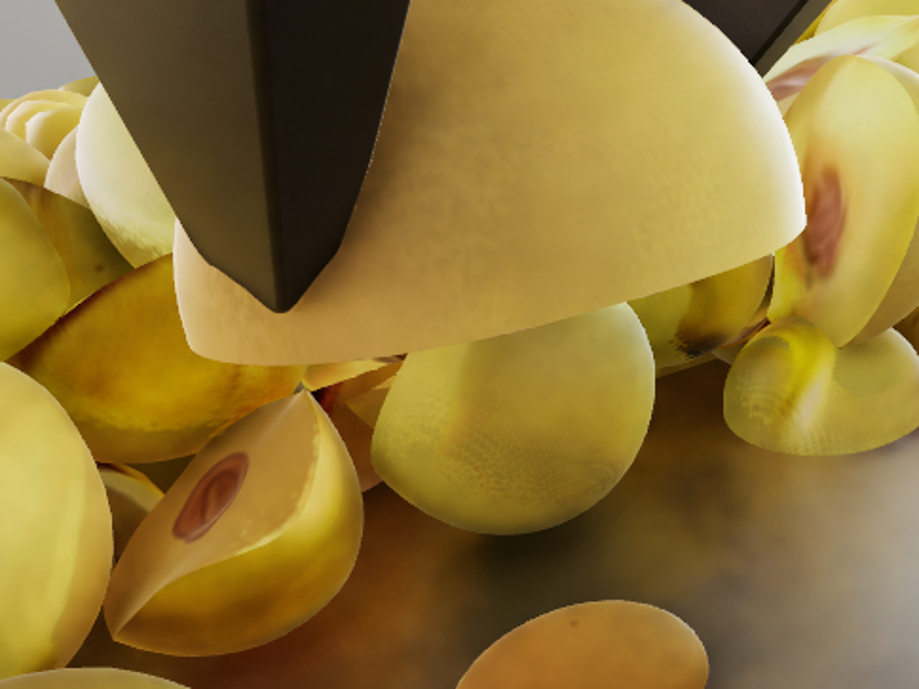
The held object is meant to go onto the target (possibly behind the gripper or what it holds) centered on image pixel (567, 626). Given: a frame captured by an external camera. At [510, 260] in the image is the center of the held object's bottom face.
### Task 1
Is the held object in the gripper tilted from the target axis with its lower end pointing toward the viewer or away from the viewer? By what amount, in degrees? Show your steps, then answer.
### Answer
If it were straight, the held object would be seen about 83° from end-on
It's seen about 79° from end-on
Its back end leans 83 - 79 = 4° toward the viewer, so its lower end points away from the viewer
Answer: 4 deg away
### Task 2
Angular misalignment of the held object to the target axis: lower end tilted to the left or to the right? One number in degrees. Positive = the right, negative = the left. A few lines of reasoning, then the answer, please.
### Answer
Lower end at [510, 260]
20 mm back along its center line: [467, 68]
If it were straight, that would be at [472, 69]
The difference has a component of 4.9 px to the left
At about 9.53 px/mm, that's 4.9 / 9.53 = 0.5 mm
Its back end leans asin(0.5 / 20) = 1° that way, so its lower end points to the right
Answer: 1
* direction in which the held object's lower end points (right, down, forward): [0.17, 0.87, 0.46]
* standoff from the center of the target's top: 52.8 mm
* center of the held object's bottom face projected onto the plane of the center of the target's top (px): [582, 623]
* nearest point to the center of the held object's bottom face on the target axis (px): [491, 263]
